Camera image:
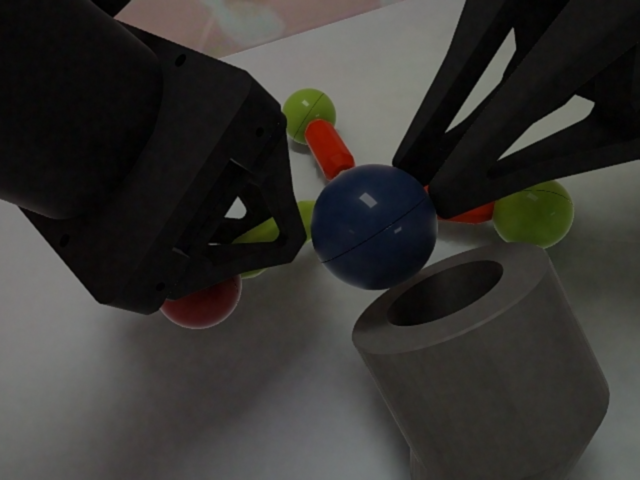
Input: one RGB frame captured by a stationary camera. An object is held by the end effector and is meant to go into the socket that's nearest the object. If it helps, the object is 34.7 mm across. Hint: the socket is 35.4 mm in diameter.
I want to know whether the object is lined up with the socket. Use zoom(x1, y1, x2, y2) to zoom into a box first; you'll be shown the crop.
zoom(220, 100, 510, 390)
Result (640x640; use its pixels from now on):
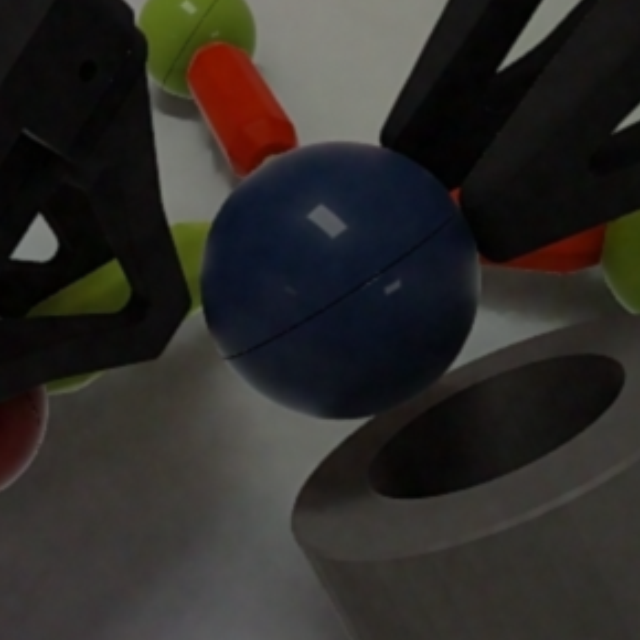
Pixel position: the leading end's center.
(412, 395)
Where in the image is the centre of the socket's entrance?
(491, 422)
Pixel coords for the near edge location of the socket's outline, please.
(519, 468)
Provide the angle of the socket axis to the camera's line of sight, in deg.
70.2
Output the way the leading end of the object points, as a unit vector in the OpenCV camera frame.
[0.55, 0.83, 0.07]
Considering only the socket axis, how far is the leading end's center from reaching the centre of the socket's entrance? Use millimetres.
8.7 mm
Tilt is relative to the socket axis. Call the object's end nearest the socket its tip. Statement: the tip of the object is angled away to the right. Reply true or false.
true
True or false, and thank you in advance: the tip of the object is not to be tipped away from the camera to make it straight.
False
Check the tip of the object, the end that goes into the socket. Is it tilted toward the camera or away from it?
Toward the camera
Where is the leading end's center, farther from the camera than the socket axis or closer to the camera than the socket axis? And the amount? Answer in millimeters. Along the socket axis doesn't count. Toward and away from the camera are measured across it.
2.9 mm closer
